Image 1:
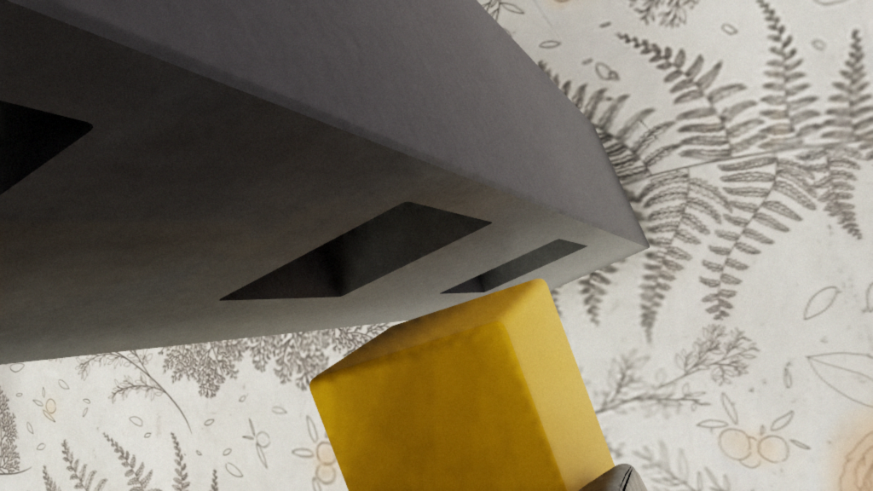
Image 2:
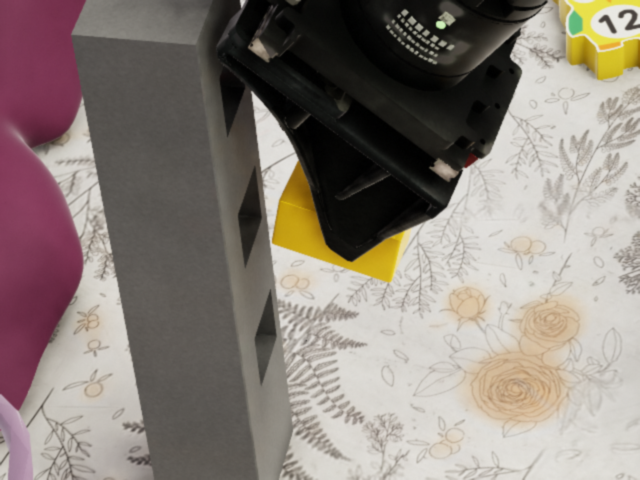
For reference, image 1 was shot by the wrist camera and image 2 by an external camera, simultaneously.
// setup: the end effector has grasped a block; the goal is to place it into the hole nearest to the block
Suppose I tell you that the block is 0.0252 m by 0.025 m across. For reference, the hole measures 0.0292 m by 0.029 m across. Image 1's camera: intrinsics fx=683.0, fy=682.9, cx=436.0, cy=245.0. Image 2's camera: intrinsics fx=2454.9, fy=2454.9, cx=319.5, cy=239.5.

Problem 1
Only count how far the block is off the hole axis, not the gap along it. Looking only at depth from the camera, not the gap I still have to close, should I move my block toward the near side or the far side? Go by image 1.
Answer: Toward the far side.
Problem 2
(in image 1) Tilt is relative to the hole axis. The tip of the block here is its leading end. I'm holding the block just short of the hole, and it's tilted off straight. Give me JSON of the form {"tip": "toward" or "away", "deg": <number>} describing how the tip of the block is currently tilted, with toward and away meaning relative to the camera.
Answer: {"tip": "toward", "deg": 13}
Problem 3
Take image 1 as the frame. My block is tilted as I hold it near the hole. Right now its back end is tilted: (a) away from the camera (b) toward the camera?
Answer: a
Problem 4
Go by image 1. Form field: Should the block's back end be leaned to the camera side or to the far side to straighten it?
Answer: The back end should be leaned 13° to the camera side.
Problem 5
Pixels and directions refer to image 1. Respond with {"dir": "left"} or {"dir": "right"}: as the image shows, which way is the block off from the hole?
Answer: {"dir": "right"}
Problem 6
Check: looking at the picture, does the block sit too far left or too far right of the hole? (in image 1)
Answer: Too far right
